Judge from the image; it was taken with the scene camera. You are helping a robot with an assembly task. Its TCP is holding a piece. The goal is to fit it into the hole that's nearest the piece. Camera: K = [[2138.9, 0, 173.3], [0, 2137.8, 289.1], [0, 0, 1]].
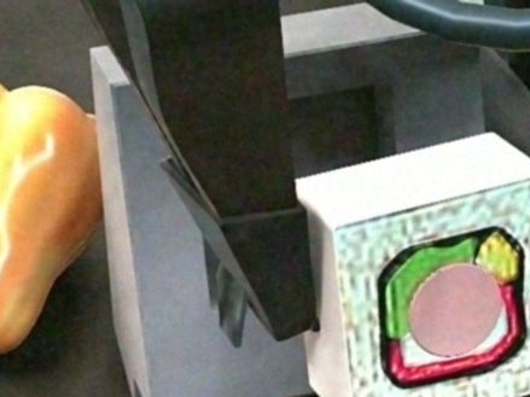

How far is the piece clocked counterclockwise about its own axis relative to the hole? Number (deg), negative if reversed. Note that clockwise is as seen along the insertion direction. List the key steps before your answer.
Across its leading end, its midline runs from [296, 286] to [501, 233]
Matched to the hole, that would run from [296, 283] to [502, 236]
So it's rolled about 1° counterclockwise
Answer: 1
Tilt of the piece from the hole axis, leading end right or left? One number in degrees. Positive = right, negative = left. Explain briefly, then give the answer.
Leading end at [400, 259]
20 mm back along its center line: [450, 305]
If it were straight, that would be at [437, 306]
The difference has a component of 13.1 px right
At about 6.15 px/mm, that's 13.1 / 6.15 = 2.1 mm
Its rear end leans asin(2.1 / 20) = 6° that way, so its leading end points left
Answer: -6
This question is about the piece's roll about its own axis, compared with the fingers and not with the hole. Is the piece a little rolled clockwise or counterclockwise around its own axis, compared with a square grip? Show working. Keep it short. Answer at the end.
Across its leading end, its midline runs from [296, 286] to [501, 233]
Square in the fingers, that would run from [296, 288] to [501, 231]
So it's rolled about 2° clockwise
Answer: Clockwise
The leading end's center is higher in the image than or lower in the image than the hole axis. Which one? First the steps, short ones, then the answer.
Leading end at [400, 259], hole at [299, 198]
Gap along the axis ≈ 56.3 mm
Pushed straight in, it lands at [314, 151]
Its miss has a component of 46.0 px toward the top of the picture
Scale that way ≈ 4.99 px/mm
Offset = 46.0 / 4.99 = 9.2 mm
Answer: Higher
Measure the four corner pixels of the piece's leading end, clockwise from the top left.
[284, 180], [494, 129], [509, 334], [308, 387]
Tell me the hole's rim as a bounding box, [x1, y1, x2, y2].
[188, 81, 405, 311]
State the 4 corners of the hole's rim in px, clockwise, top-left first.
[188, 116], [391, 81], [405, 275], [211, 311]
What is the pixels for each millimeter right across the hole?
5.1
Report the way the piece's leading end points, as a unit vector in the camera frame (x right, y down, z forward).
[-0.29, -0.37, 0.88]
